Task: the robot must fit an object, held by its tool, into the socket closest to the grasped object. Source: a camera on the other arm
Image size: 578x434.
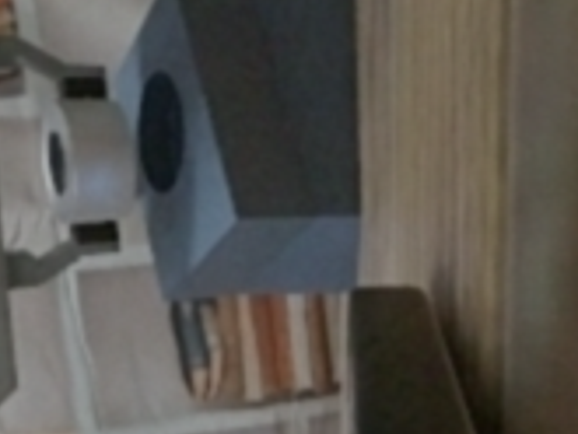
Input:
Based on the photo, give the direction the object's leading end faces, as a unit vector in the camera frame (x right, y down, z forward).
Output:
[0.79, -0.11, 0.61]
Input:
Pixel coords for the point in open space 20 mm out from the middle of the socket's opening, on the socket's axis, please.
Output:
(113, 131)
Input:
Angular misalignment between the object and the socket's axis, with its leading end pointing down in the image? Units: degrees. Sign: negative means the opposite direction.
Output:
-3
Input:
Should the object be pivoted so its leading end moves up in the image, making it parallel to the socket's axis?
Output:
no
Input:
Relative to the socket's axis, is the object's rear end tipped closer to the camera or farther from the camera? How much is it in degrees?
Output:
farther, 2 deg
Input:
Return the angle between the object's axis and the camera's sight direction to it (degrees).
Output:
74 deg
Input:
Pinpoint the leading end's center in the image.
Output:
(116, 160)
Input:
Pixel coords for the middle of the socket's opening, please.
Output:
(159, 133)
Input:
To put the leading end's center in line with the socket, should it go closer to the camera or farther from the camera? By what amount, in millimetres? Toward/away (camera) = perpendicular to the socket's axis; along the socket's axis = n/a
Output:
Hard to tell from this view: probably between 16.0 mm closer and 1.0 mm farther. A closer look or another angle would help.
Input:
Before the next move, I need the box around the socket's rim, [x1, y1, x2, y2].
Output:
[137, 71, 184, 194]
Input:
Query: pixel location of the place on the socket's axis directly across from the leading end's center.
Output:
(126, 131)
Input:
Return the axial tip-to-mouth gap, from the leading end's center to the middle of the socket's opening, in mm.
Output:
14.7 mm
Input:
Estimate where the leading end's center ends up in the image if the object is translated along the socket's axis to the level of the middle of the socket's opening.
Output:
(149, 160)
